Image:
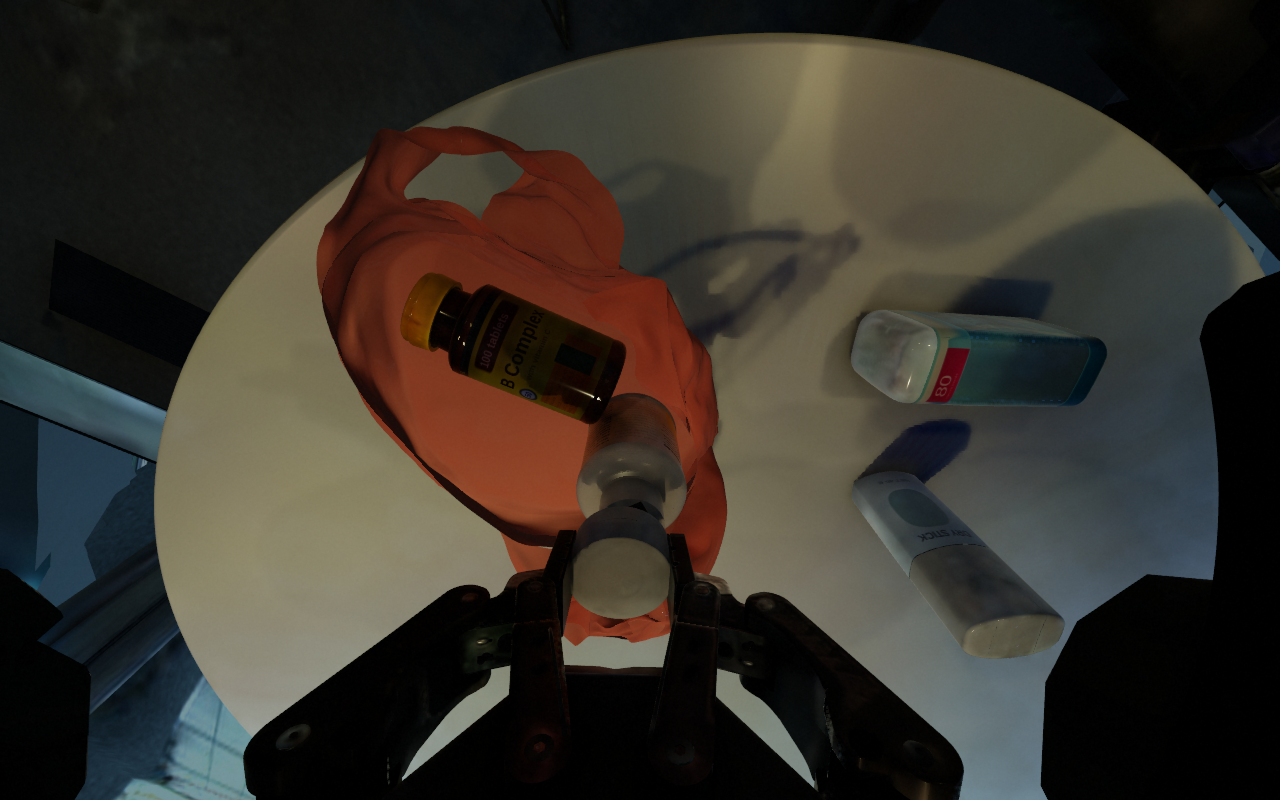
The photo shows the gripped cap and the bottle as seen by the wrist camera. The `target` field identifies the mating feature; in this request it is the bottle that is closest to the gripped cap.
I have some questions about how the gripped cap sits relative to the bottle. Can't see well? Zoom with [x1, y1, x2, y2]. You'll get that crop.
[530, 430, 700, 600]
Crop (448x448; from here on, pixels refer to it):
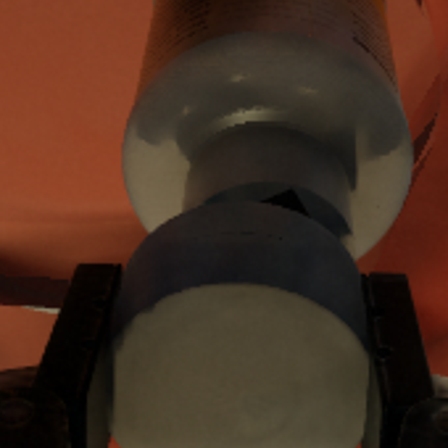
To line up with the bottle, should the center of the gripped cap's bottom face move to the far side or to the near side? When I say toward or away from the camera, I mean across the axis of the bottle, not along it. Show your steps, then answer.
Leading end at (242,303), bottle at (266,254)
Gap along the axis ≈ 20.3 mm
Pushed straight on, it lands at (245,219)
Its miss has a component of 35.2 px to the near side
Scale that way ≈ 4.61 px/mm
Offset = 35.2 / 4.61 = 7.6 mm
Answer: Far side
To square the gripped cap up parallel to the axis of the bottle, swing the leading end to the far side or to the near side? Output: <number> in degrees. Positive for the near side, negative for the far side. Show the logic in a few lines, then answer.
Leading end at (242,303)
10 mm back along its center line: (239,350)
If it were straight, that would be at (240,352)
The difference has a component of 2.0 px to the near side
At about 5.14 px/mm, that's 2.0 / 5.14 = 0.4 mm
Its back end leans asin(0.4 / 10) = 2° that way, so its leading end points to the far side
Answer: 2
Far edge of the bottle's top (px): (264,323)
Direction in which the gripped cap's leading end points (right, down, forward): [0.00, -0.37, 0.93]
